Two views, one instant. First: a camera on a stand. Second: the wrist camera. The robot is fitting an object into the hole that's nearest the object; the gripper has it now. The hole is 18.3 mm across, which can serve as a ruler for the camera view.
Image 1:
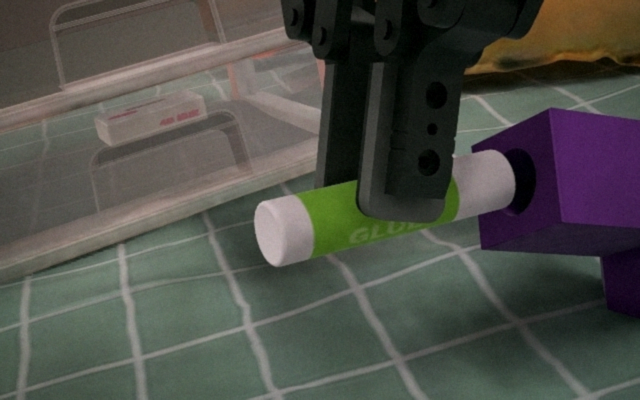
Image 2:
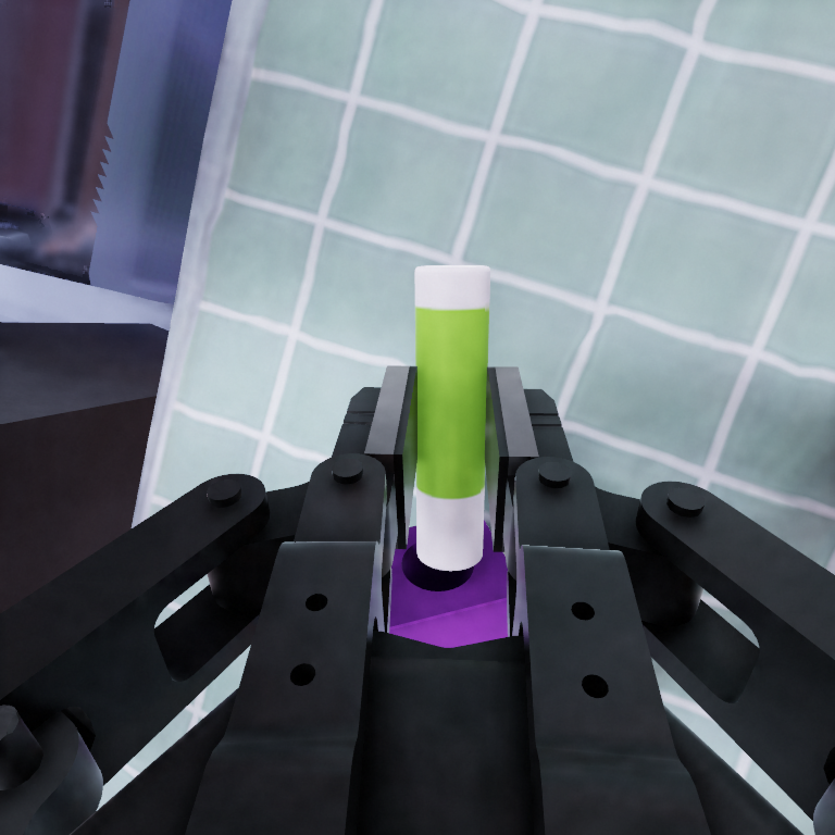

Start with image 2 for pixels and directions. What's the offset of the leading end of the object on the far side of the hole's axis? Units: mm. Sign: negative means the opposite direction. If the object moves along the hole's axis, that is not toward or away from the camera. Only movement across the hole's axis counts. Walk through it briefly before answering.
Image 2: leading end at (449, 555), hole at (437, 563)
Image 1: leading end at (497, 178), hole at (514, 181)
Let g be the gap along the axis, d the offset away from image 2's camera, and s the offset to the right in image 2
s ≈ 3.0 mm
In image 2 it looks 1.9 mm out along the axis: 0.7 g + 0.72 d - 0.01 s = 1.9
In image 1 it looks -0.5 mm across the axis (down is positive): 1.0 d = -0.5
Solving: g = 3.3 mm, d = -0.5 mm
=> -0.5
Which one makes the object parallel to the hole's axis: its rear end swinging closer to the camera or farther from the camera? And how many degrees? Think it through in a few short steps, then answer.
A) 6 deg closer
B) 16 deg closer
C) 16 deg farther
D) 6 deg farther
If it were straight, the object would be seen about 45° from end-on
It's seen about 61° from end-on
Its rear end leans 61 - 45 = 16° farther from the camera, so its leading end points closer to the camera
=> B
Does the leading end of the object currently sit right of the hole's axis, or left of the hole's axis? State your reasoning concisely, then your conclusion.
Leading end at (449, 555), hole at (437, 563)
Gap along the axis ≈ 3.3 mm
Pushed straight in, it lands at (449, 564)
Its miss has a component of 11.8 px right
Scale that way ≈ 3.96 px/mm
Offset = 11.8 / 3.96 = 3.0 mm
=> Right
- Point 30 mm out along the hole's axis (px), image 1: (421, 172)
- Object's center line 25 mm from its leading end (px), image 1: (421, 197)
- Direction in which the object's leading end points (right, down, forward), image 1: [0.87, -0.21, 0.44]
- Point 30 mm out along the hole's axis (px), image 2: (437, 468)
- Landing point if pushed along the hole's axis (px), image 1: (507, 179)
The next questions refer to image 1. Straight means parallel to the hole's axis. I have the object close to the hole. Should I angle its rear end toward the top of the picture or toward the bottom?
Top
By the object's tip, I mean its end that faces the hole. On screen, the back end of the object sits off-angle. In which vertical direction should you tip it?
Up
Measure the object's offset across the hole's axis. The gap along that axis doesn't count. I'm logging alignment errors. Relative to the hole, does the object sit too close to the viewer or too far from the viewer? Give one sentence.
It sits too far from the viewer.
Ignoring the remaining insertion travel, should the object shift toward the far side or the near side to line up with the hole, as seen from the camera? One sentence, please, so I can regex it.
It should shift toward the near side.
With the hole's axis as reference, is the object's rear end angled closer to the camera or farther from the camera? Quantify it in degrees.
0 deg
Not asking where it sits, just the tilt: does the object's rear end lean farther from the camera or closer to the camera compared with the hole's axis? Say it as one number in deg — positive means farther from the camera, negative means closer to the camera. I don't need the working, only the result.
0
